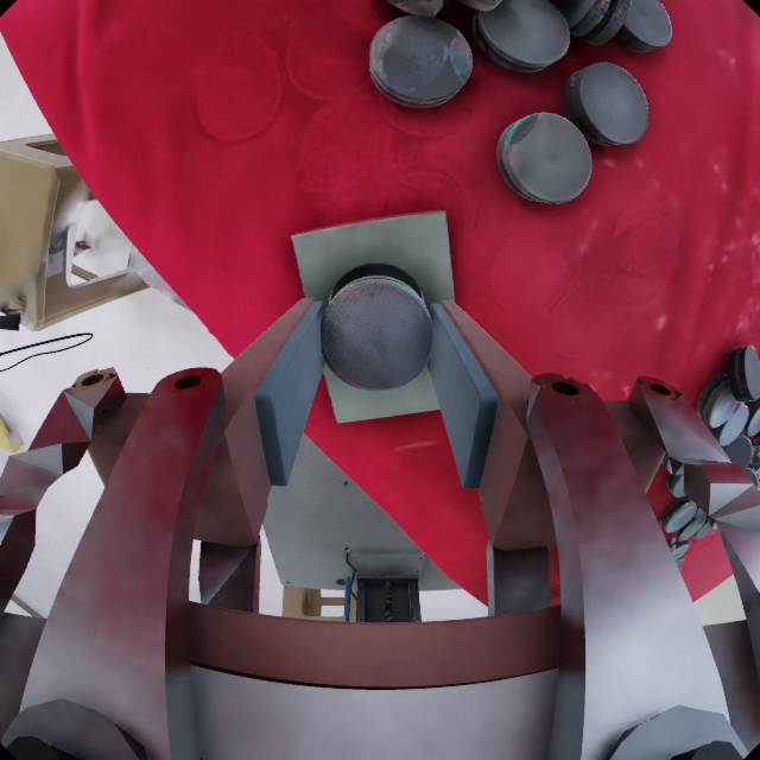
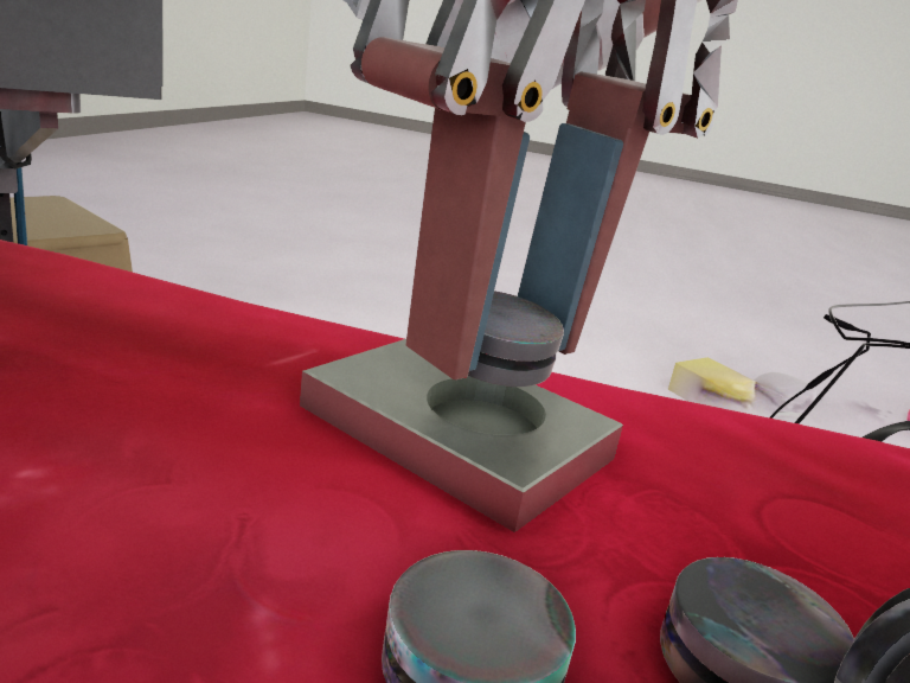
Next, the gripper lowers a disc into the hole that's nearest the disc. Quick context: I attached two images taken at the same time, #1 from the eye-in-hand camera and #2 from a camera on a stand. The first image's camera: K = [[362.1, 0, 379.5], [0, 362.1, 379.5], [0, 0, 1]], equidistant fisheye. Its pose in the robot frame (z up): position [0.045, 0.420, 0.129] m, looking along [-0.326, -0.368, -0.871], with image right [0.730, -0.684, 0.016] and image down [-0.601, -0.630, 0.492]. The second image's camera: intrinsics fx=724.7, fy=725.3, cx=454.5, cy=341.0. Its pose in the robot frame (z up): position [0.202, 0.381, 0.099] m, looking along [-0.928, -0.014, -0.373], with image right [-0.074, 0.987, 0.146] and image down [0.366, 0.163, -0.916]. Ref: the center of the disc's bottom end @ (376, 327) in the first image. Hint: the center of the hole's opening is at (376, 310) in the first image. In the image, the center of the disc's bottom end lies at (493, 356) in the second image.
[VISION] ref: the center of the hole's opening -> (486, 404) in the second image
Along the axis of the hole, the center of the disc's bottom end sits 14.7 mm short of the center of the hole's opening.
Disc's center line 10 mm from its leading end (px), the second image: (502, 323)
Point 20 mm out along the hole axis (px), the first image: (377, 331)
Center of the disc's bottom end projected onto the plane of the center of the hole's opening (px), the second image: (484, 403)

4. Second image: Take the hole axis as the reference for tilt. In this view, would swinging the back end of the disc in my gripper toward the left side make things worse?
No
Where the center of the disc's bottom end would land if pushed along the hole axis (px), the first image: (376, 312)
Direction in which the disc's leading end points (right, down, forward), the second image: [-0.22, 0.88, 0.43]
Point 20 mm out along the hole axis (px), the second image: (498, 339)

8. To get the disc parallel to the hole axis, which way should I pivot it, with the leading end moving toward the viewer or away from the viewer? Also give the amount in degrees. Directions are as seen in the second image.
Toward, 3°

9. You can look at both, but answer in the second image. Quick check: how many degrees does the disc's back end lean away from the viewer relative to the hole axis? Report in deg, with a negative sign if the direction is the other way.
-3
